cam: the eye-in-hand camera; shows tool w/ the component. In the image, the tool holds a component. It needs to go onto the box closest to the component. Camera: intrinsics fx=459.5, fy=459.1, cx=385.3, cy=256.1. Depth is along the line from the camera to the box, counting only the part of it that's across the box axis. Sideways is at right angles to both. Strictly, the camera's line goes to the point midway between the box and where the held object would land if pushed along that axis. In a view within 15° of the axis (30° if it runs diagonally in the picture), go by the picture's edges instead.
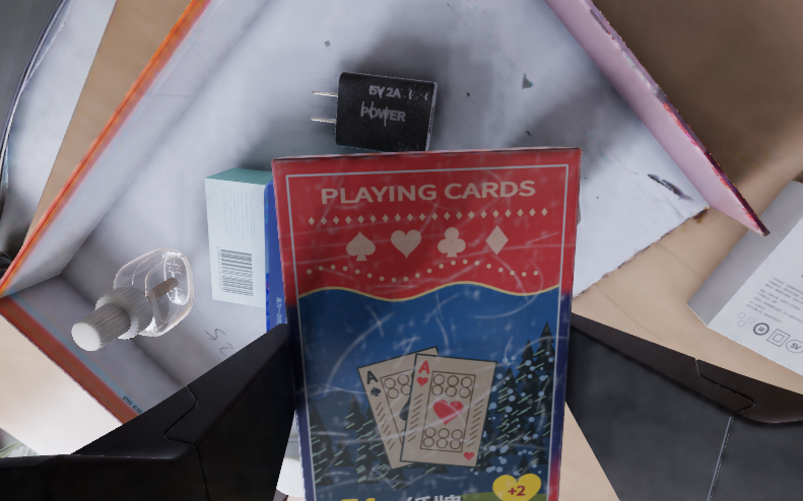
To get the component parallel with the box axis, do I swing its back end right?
no

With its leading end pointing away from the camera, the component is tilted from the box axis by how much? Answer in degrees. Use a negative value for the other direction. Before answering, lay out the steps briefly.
Leading end at (420, 332)
10 mm back along its center line: (425, 350)
If it were straight, that would be at (416, 353)
The difference has a component of 7.2 px towards the camera
At about 3.78 px/mm, that's 7.2 / 3.78 = 1.9 mm
Its back end leans asin(1.9 / 10) = 11° that way, so its leading end points away from the camera
Final answer: 11

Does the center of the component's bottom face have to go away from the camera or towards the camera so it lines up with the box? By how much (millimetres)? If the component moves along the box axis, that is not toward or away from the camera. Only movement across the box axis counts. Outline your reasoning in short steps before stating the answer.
Leading end at (420, 332), box at (324, 281)
Gap along the axis ≈ 85.7 mm
Pushed straight on, it lands at (443, 232)
Its miss has a component of 99.8 px towards the camera
Scale that way ≈ 2.08 px/mm
Offset = 99.8 / 2.08 = 48.0 mm
Final answer: away, 48.0 mm

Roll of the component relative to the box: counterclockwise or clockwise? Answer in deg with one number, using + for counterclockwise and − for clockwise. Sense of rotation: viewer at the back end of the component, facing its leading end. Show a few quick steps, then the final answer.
Across its leading end, its midline runs from (302, 338) to (538, 326)
Matched to the box, that would run from (301, 324) to (536, 340)
So it's rolled about 7° counterclockwise
Final answer: 7
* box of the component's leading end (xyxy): [286, 146, 547, 488]
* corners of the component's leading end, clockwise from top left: (286, 156), (547, 146), (530, 476), (315, 488)
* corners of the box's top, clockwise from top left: (261, 176), (395, 192), (379, 375), (265, 354)
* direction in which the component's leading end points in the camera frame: [-0.04, -0.25, 0.97]
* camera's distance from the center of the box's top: 21.5 cm
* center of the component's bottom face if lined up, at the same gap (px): (234, 396)
